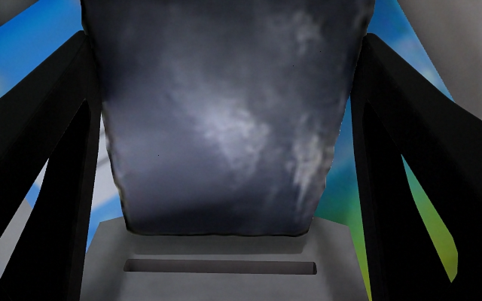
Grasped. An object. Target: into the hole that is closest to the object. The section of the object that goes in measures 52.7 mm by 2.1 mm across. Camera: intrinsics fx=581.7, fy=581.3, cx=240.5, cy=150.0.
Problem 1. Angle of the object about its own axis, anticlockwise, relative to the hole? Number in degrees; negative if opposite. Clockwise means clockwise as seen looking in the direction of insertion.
3
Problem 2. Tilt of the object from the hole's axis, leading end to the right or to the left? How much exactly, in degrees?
1° left
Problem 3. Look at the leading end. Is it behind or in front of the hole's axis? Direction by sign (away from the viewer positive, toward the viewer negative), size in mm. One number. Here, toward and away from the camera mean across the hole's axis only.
-0.4
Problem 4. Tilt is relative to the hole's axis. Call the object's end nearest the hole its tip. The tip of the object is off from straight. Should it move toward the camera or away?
toward
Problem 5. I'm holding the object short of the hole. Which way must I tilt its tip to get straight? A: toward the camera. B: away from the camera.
A
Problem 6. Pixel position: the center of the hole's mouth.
(220, 266)
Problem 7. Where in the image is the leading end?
(219, 235)
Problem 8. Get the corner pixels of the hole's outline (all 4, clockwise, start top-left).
(126, 258), (315, 261), (317, 275), (122, 271)
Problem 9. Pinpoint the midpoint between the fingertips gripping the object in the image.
(227, 54)
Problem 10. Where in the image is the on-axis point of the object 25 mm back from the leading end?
(219, 178)
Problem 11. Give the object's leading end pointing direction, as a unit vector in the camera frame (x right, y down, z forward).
[-0.03, 0.69, 0.72]
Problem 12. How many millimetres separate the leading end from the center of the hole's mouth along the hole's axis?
11.4 mm
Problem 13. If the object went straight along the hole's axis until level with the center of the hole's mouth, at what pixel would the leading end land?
(219, 267)
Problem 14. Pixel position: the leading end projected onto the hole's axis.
(220, 234)
